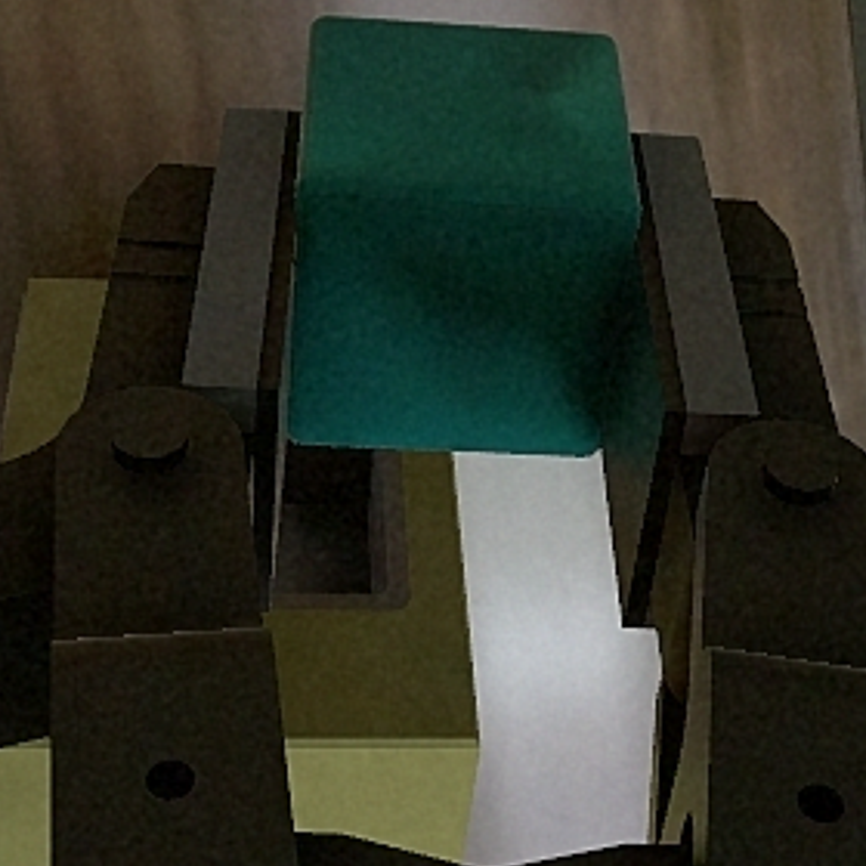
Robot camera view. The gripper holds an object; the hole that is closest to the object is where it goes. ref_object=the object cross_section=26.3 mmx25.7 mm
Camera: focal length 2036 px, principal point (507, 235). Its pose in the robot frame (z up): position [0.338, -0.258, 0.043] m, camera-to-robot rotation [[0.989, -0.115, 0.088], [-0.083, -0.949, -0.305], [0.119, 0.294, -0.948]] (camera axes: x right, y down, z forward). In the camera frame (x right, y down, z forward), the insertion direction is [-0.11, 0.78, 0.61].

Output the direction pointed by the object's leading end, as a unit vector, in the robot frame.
[-0.14, -0.93, -0.35]

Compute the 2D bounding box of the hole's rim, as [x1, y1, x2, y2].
[85, 389, 388, 595]

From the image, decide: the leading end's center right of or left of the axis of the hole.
right

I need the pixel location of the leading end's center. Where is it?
(441, 357)

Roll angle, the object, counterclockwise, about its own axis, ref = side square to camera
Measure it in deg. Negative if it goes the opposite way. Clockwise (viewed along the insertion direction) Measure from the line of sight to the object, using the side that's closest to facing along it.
+4

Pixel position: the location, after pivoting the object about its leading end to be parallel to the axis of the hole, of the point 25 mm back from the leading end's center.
(470, 123)

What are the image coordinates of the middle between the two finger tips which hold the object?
(454, 256)

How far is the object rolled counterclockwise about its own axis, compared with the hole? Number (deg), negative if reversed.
-3

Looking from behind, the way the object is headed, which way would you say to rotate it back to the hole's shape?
Counterclockwise.

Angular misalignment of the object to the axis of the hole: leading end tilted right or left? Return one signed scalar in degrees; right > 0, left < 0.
+1

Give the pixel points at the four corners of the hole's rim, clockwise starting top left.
(105, 389), (378, 396), (388, 595), (85, 591)

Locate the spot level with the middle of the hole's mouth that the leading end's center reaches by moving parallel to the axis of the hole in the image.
(416, 564)

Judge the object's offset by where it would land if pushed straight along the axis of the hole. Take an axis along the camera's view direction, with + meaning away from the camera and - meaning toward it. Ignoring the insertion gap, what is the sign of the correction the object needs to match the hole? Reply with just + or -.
+

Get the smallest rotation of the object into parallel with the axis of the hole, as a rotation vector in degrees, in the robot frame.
[1, 0, -1]

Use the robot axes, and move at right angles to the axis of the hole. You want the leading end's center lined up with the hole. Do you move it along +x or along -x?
-x

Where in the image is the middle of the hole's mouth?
(241, 487)

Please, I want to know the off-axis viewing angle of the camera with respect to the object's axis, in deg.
50°

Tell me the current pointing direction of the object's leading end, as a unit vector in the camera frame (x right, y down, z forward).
[-0.10, 0.79, 0.60]

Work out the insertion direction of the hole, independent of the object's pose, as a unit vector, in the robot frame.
[-0.15, -0.92, -0.36]

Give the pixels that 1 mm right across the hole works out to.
10.2

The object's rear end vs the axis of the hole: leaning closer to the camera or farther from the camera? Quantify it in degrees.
farther, 1°

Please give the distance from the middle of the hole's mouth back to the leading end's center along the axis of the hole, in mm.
27 mm
